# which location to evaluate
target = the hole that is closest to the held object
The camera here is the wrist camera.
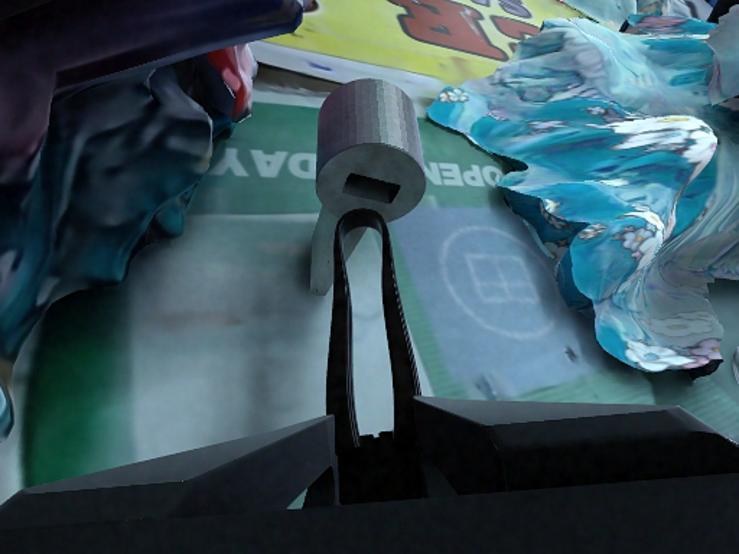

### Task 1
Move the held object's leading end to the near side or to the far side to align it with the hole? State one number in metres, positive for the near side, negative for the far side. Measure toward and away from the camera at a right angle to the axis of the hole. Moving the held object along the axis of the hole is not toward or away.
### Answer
0.001
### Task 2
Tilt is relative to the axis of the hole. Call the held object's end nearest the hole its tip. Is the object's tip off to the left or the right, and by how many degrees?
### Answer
The left, 1.6°
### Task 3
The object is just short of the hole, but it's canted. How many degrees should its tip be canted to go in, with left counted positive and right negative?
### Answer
-1.6°
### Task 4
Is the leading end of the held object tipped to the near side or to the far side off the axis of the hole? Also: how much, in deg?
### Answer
near side, 2.5 degrees
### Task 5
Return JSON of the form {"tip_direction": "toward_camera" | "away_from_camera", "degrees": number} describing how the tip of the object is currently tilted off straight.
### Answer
{"tip_direction": "toward_camera", "degrees": 2.5}
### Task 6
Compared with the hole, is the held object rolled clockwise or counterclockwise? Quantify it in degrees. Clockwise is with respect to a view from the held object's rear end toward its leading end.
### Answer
counterclockwise, 24.9 degrees
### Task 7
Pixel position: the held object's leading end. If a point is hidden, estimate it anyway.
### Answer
(360, 215)
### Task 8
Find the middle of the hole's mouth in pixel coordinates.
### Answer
(371, 189)
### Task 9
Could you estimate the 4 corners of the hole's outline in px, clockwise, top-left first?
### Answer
(349, 172), (402, 185), (391, 204), (340, 192)
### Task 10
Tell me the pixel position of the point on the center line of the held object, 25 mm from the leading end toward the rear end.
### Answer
(365, 280)
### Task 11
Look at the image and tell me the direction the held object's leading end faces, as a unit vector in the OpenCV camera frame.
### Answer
[-0.07, -0.85, 0.53]
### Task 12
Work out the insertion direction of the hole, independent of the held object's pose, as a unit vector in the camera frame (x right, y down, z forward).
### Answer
[-0.04, -0.83, 0.56]
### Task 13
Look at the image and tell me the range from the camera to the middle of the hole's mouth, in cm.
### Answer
15.2 cm
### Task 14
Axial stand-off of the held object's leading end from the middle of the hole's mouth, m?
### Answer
0.011 m
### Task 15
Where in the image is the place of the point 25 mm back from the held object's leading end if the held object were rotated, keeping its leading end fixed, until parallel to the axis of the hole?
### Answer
(362, 278)
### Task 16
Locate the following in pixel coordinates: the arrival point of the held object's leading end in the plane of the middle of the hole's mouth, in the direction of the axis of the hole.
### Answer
(359, 192)
